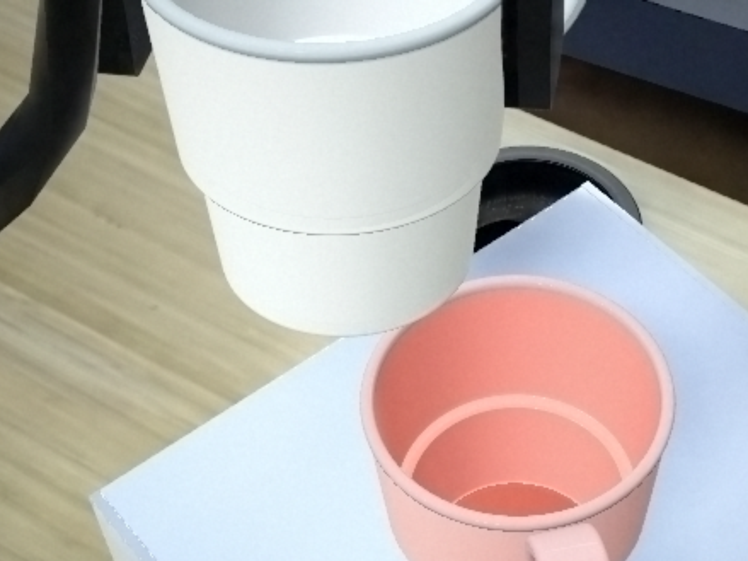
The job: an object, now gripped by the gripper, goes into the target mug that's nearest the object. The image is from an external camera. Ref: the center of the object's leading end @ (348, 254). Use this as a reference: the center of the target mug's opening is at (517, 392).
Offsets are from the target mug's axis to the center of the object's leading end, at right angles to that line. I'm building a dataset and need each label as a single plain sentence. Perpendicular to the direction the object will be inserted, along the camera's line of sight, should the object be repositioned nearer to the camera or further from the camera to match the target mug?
It should be repositioned nearer to the camera.

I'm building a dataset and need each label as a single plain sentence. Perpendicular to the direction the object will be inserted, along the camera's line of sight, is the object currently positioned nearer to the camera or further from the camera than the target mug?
It is positioned further from the camera.

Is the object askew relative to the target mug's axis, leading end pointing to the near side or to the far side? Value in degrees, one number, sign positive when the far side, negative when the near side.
-6

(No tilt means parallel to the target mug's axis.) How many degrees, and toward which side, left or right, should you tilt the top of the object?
2 degrees, left

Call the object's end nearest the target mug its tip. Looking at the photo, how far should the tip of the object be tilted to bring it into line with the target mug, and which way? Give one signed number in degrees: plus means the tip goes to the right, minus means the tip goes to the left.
2°

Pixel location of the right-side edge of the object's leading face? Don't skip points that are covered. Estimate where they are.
(472, 250)

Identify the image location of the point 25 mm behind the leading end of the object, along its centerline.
(341, 147)

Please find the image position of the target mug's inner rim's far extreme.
(506, 282)

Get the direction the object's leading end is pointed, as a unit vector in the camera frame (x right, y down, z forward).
[-0.02, 0.68, 0.73]

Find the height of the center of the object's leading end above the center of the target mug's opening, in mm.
28

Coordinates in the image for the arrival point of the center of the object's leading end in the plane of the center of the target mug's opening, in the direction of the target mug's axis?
(359, 346)

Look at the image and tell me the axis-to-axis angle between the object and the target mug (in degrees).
7
